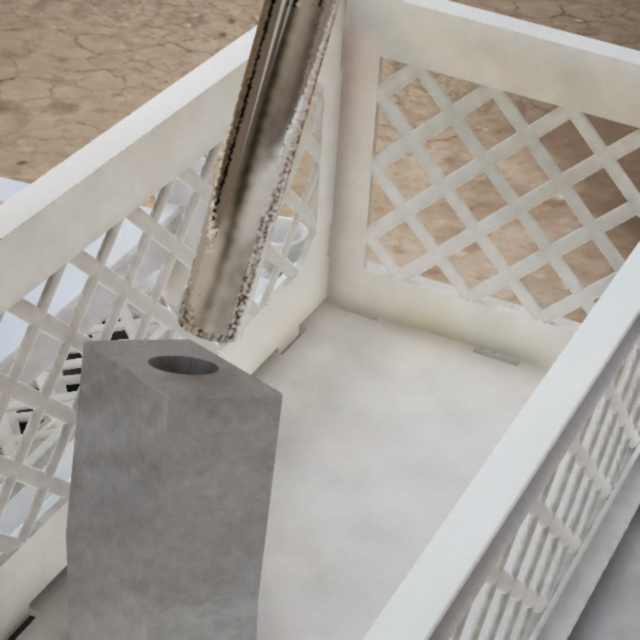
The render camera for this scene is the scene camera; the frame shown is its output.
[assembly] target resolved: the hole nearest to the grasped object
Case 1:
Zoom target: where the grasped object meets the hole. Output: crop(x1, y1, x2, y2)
crop(80, 90, 390, 400)
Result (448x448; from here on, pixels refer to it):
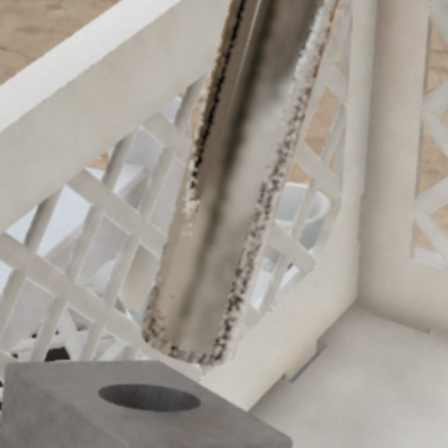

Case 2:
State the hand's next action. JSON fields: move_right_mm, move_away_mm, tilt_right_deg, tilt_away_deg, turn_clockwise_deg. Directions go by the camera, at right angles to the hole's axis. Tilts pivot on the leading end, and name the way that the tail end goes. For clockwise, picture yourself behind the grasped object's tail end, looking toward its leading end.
{"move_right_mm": -5.2, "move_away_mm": 3.3, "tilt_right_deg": -9, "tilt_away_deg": 11, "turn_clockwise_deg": 0}
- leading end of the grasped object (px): (188, 342)
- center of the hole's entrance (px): (149, 397)
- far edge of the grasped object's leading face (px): (191, 323)
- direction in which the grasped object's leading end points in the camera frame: [-0.27, 0.88, 0.38]
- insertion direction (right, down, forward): [-0.12, 0.97, 0.22]
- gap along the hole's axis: 10.6 mm
